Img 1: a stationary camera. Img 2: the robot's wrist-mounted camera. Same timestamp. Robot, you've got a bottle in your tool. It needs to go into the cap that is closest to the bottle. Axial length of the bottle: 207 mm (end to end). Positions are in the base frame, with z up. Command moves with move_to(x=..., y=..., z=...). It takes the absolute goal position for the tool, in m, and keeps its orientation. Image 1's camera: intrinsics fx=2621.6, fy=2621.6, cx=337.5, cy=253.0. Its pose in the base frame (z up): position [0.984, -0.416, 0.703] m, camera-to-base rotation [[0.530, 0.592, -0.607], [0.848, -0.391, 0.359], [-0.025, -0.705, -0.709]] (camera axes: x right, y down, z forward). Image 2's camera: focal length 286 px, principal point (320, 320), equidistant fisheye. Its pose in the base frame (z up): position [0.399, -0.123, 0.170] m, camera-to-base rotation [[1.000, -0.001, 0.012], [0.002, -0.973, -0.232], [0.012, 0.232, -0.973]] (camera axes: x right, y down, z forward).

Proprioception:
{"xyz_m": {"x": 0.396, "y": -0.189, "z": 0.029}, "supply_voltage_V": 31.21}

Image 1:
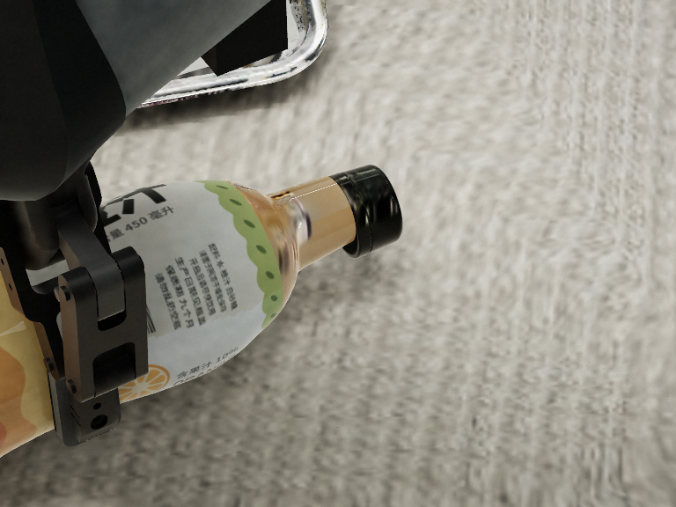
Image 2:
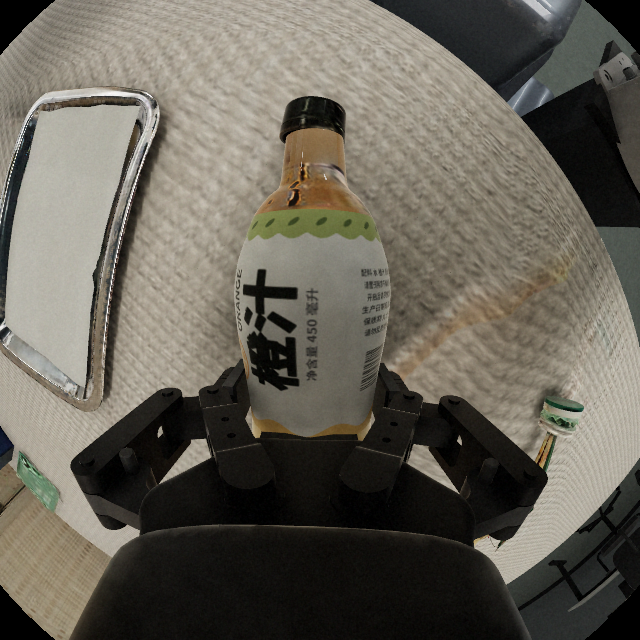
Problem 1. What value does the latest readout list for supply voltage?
31.21 V
